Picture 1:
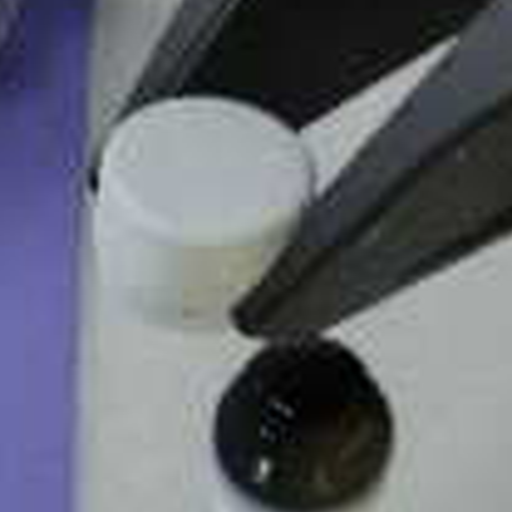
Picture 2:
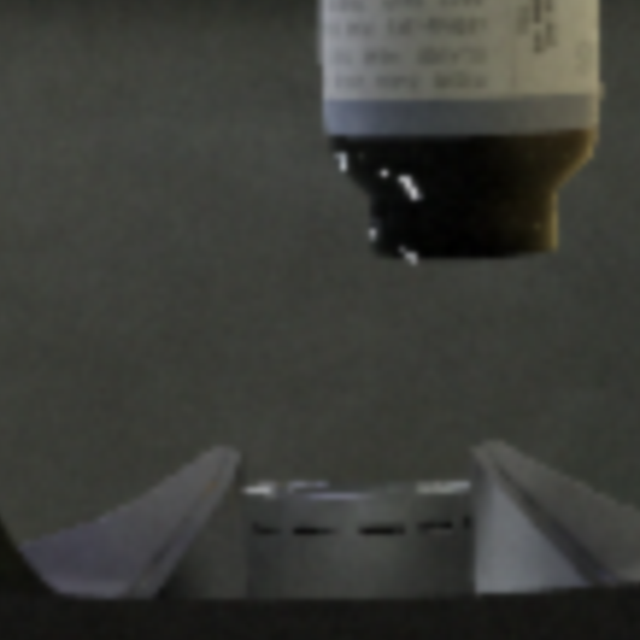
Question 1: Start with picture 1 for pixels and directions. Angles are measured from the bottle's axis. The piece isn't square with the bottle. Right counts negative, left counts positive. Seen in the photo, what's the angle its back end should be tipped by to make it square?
8°

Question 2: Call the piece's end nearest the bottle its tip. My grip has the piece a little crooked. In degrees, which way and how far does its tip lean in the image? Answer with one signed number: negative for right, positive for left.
8°

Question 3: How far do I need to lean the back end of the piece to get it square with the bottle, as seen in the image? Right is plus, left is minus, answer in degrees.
-8°

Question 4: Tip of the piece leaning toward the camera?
Yes

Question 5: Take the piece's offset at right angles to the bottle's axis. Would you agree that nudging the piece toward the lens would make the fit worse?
No

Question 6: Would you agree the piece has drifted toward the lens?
No

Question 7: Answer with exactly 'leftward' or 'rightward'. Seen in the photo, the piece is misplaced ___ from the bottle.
leftward
